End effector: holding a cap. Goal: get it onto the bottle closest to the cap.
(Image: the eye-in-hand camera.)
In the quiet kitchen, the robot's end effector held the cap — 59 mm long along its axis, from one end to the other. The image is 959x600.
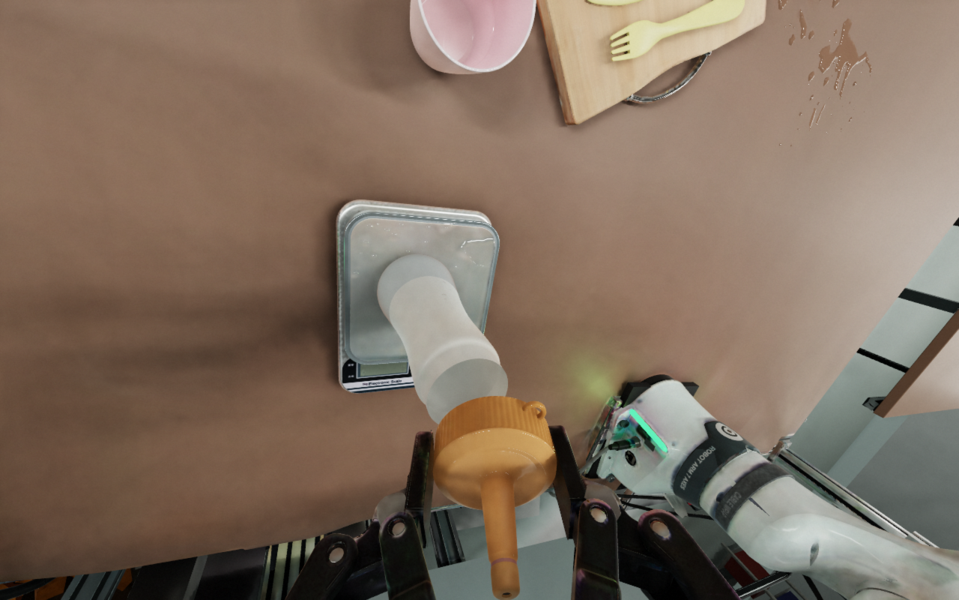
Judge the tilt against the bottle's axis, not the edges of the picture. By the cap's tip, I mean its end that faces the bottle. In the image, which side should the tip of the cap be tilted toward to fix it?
Left
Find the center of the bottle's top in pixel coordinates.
[461, 380]
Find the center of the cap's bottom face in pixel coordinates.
[492, 438]
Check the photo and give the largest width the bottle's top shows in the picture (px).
87 px
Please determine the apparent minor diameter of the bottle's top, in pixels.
64 px
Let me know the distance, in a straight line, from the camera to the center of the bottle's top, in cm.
20.1 cm
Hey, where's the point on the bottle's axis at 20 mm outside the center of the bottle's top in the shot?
[472, 403]
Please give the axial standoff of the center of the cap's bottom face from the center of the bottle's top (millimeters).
45 mm
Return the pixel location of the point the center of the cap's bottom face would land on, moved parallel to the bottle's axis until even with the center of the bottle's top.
[462, 379]
